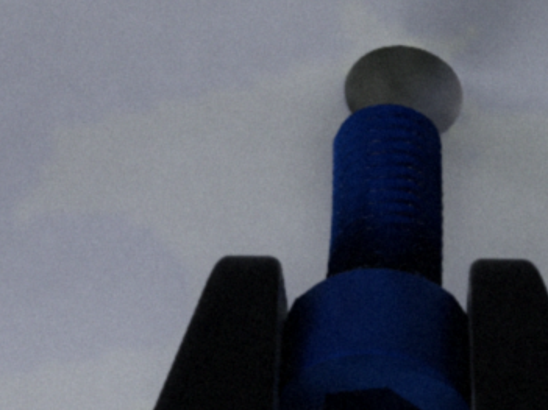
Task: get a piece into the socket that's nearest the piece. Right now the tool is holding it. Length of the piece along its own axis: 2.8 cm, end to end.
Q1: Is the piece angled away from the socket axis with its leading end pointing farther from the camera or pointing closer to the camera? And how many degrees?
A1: 1° closer

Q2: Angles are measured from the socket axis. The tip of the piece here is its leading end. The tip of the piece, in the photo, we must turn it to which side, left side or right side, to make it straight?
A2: right

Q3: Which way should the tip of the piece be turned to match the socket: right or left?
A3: Right

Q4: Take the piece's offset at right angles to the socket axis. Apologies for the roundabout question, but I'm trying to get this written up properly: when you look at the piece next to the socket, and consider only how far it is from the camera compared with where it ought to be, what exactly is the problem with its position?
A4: It's too close to the camera

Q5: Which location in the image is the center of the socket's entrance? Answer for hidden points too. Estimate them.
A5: (403, 95)

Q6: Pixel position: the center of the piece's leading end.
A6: (387, 141)

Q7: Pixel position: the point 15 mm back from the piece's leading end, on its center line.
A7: (381, 282)

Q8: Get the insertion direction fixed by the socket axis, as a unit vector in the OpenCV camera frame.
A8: [0.21, -0.54, 0.82]

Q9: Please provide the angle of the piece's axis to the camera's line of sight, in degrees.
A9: 38

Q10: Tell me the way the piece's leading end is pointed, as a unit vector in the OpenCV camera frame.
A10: [0.12, -0.56, 0.82]

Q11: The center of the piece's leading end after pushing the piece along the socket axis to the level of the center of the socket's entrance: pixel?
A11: (398, 88)
